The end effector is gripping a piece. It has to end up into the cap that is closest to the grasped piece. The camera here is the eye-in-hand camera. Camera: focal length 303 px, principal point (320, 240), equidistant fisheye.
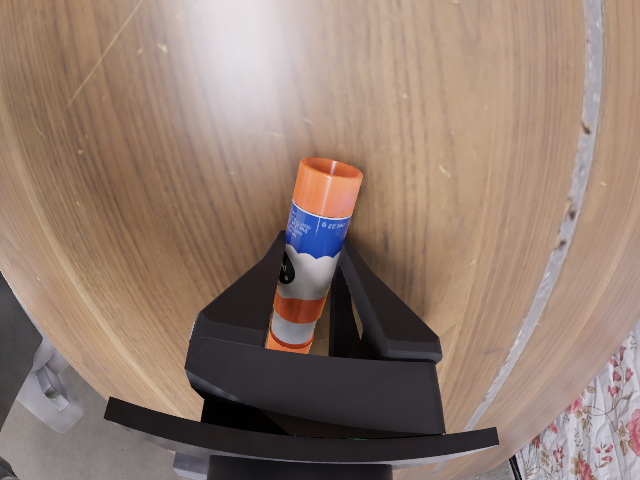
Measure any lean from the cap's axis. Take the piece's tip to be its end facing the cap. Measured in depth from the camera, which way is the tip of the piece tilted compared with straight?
Toward the camera

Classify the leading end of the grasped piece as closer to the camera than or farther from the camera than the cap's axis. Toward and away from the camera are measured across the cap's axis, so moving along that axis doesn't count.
Closer

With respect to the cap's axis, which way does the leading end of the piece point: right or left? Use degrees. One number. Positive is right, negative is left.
+1
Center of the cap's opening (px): (292, 331)
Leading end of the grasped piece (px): (292, 328)
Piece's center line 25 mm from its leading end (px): (299, 296)
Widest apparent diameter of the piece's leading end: 42 px
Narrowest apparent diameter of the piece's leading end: 30 px
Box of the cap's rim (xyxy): [271, 315, 312, 347]
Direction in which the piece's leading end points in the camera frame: [-0.22, 0.85, 0.48]

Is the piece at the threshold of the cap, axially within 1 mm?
No
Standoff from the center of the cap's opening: 7.2 mm
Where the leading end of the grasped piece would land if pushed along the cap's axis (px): (290, 336)
